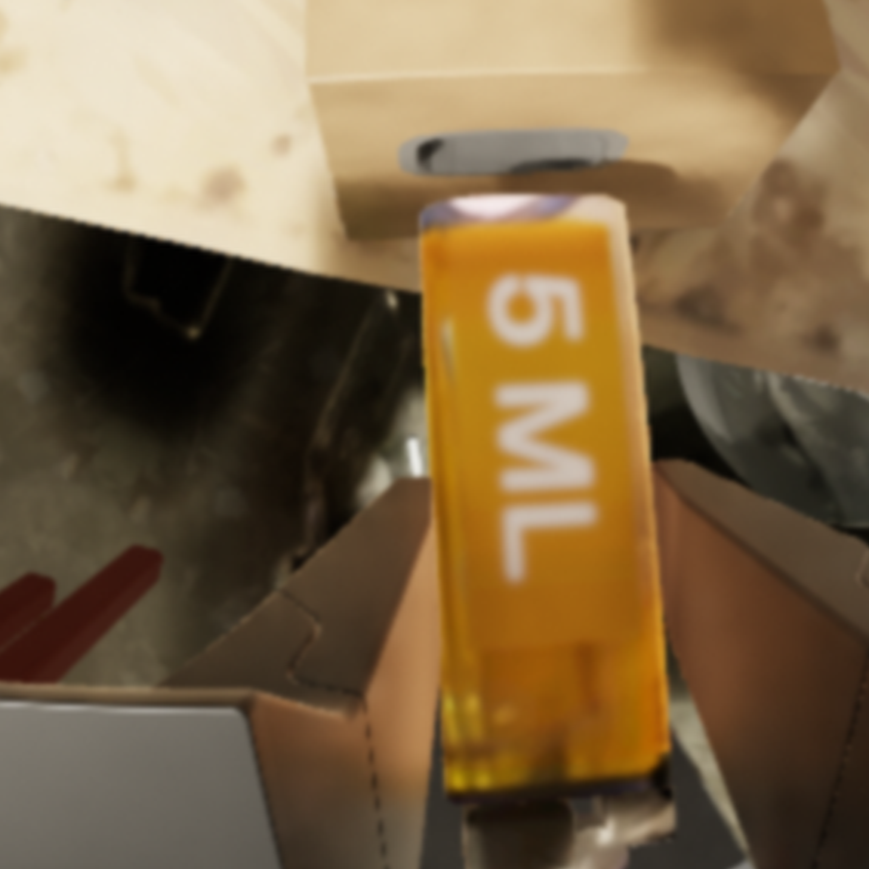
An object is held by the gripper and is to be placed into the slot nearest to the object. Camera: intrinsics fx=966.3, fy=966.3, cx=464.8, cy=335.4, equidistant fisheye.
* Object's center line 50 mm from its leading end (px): (548, 613)
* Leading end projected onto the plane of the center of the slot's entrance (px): (513, 117)
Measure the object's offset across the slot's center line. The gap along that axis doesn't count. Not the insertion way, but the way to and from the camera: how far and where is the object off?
11.3 mm too close to the camera
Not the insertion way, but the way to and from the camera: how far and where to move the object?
11.3 mm farther from the camera
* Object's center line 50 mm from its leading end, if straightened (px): (551, 612)
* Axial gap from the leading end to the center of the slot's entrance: 13.2 mm
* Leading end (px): (521, 209)
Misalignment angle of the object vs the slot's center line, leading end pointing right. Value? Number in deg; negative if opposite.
0.4
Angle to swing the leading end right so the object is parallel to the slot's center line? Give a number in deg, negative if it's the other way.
-0.4
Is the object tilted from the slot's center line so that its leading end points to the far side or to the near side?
Far side
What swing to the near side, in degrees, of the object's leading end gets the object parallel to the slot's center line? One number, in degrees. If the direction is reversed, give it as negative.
1.8
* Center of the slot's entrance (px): (513, 153)
